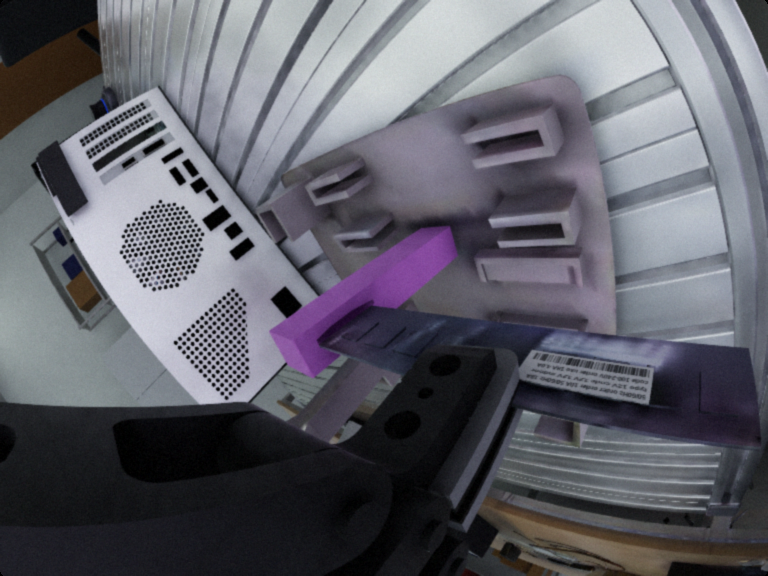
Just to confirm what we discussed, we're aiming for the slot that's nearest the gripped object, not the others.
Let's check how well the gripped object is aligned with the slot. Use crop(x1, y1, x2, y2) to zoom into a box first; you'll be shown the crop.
crop(280, 90, 710, 520)
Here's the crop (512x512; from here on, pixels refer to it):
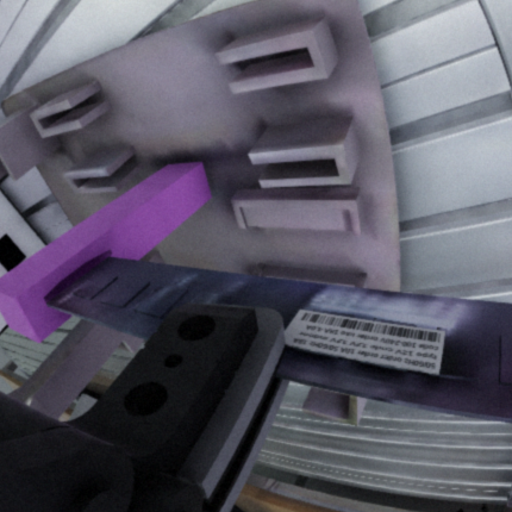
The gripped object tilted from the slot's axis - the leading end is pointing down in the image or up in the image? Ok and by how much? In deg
0°
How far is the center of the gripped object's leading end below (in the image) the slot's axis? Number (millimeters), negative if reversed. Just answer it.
1.7
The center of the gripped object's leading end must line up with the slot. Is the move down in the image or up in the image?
Up
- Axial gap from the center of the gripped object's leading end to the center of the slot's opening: 0.2 mm
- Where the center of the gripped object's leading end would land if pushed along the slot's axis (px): (79, 280)
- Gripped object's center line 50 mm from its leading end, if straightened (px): (205, 307)
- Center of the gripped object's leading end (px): (79, 280)
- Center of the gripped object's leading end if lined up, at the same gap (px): (80, 275)
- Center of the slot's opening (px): (80, 275)
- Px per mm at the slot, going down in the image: 3.0
